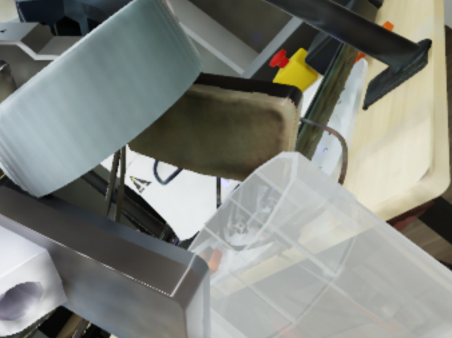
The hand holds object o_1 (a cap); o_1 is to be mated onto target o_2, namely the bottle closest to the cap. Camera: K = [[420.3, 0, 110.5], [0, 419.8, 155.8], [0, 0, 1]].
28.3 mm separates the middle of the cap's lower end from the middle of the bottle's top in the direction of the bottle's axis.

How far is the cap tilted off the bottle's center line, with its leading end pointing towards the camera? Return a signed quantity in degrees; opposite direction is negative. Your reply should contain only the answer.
-17

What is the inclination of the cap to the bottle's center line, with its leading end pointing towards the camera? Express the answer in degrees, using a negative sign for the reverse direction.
-17

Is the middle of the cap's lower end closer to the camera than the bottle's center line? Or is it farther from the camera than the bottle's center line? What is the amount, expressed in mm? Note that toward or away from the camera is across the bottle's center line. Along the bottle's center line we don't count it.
0 mm

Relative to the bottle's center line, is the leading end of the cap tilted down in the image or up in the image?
Down

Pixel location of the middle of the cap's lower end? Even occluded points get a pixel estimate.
[111, 127]

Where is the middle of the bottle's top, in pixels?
[228, 225]

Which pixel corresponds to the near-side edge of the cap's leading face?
[123, 149]

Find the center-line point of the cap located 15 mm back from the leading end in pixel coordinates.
[61, 62]

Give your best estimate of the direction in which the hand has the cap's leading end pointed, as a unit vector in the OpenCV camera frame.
[0.60, 0.77, 0.22]

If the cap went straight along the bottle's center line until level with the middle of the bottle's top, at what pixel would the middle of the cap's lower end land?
[230, 222]
